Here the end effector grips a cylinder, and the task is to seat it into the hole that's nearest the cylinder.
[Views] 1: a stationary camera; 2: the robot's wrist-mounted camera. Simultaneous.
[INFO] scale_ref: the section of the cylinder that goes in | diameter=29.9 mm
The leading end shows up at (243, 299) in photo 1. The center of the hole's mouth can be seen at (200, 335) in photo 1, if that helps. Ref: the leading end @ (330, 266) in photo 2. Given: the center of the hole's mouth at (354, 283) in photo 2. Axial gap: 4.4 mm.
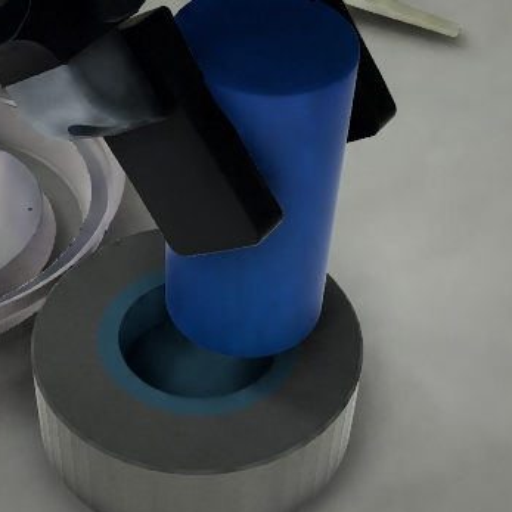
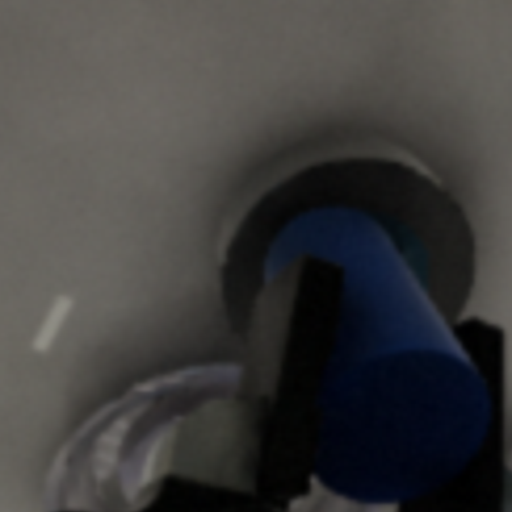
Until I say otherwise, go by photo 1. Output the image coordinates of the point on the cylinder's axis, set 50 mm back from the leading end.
(263, 86)
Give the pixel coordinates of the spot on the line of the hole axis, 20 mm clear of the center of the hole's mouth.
(201, 260)
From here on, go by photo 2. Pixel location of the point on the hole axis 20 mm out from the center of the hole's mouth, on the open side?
(373, 325)
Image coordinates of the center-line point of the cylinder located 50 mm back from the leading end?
(385, 393)
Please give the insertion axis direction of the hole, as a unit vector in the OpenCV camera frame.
[-0.24, -0.45, 0.86]
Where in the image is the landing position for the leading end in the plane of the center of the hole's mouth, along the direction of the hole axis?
(327, 258)
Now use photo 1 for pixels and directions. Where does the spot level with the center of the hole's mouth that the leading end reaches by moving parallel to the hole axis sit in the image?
(242, 314)
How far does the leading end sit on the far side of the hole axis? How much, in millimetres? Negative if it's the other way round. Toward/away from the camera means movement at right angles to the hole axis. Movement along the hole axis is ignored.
+6
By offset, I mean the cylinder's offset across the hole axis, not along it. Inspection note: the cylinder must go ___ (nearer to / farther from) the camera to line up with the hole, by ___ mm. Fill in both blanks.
Nearer to, 6 mm
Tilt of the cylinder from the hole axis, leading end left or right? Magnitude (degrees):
Left, 1 degree
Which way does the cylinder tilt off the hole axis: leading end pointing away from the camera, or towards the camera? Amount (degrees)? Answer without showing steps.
Away, 1 degree
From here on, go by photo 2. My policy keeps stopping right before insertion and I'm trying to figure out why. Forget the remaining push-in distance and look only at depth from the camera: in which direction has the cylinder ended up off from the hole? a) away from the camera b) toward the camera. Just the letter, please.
b
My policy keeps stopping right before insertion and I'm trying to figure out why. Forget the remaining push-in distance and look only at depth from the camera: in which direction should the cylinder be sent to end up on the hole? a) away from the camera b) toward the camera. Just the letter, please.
a
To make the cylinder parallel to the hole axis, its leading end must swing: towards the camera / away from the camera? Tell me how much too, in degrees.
Towards, 1 degree
